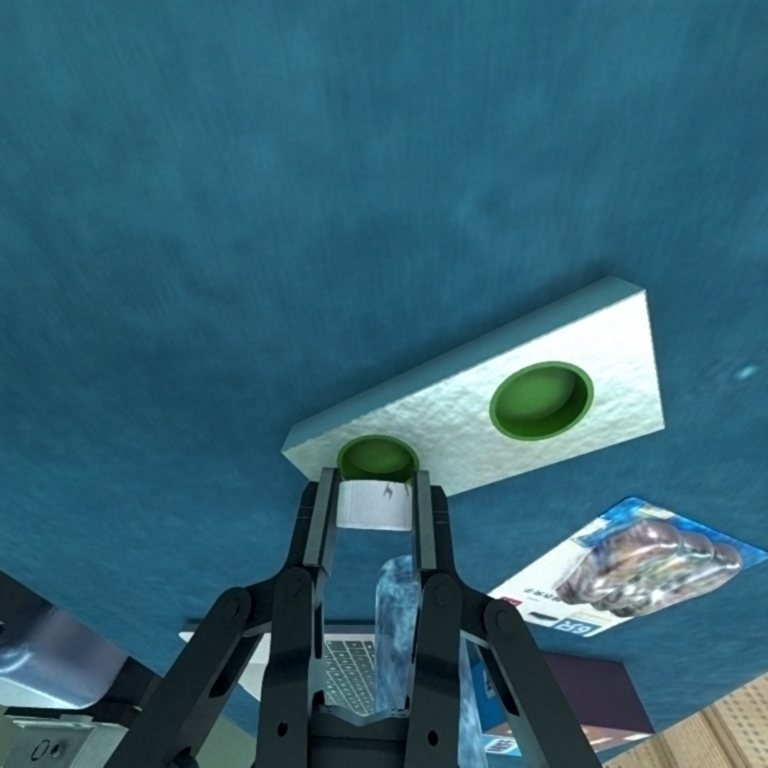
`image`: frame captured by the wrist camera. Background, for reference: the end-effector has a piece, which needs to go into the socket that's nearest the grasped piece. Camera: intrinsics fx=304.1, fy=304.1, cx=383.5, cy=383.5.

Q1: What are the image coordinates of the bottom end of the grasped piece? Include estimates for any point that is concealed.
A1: (375, 485)
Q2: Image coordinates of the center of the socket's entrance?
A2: (377, 465)
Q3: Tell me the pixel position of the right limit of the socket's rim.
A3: (414, 468)
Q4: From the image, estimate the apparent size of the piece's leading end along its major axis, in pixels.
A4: 73
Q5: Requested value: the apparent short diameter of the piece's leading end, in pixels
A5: 10
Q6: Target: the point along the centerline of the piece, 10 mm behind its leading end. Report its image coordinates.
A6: (374, 510)
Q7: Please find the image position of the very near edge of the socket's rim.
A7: (380, 438)
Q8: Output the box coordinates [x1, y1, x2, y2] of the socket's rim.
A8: [341, 438, 414, 489]
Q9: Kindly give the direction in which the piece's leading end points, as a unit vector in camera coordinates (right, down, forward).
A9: [0.05, -0.90, 0.44]
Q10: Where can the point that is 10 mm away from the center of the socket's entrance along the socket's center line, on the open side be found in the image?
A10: (376, 482)
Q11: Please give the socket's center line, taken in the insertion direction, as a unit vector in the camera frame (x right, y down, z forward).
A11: [0.05, -0.54, 0.84]
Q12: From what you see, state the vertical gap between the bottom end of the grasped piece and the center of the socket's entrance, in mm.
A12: 11
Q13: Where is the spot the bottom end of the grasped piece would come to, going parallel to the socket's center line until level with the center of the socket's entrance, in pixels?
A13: (377, 466)
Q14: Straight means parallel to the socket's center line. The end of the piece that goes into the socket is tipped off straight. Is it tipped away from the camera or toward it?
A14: toward
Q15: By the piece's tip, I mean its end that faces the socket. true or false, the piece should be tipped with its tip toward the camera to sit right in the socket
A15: false
